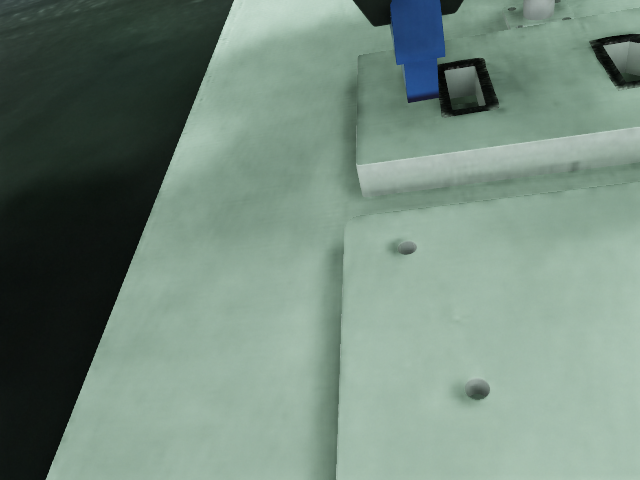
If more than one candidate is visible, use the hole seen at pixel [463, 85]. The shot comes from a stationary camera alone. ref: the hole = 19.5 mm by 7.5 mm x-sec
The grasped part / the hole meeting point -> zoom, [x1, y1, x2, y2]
[200, 0, 500, 300]
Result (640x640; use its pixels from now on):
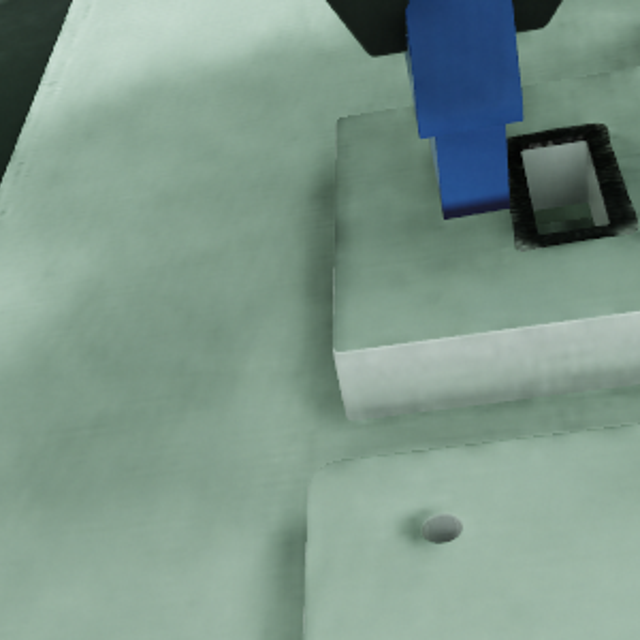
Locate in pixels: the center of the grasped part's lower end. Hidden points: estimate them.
[464, 158]
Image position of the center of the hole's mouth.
[563, 182]
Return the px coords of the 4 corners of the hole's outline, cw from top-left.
[519, 145], [586, 134], [612, 224], [537, 235]
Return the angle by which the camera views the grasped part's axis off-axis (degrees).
55.4°
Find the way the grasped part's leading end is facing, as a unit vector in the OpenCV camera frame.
[0.19, 0.64, 0.74]
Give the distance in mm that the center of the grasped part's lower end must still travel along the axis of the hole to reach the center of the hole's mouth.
9.3 mm
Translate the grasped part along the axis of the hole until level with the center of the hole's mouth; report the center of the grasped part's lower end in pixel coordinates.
[473, 238]
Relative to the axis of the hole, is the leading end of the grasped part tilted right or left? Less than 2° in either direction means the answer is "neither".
neither
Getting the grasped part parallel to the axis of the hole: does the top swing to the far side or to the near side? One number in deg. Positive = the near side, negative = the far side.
-6.2
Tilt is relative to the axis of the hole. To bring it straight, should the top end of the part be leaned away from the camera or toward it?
Lean it 6.2 degrees away from the camera.
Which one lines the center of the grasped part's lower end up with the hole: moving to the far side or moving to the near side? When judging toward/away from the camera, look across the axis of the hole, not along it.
far side
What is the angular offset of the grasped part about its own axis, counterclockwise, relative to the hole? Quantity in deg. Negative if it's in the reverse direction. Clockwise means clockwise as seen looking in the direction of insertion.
2.8
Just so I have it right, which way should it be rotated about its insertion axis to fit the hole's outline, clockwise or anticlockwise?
Clockwise
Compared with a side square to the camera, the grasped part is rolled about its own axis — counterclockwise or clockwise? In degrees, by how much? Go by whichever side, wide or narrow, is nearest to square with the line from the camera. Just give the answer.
counterclockwise, 4.3°
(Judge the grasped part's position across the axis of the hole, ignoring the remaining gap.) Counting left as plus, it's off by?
9.7 mm
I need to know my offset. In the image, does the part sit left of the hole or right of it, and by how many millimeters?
Left of it, 9.7 mm
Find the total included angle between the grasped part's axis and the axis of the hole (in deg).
6.3°
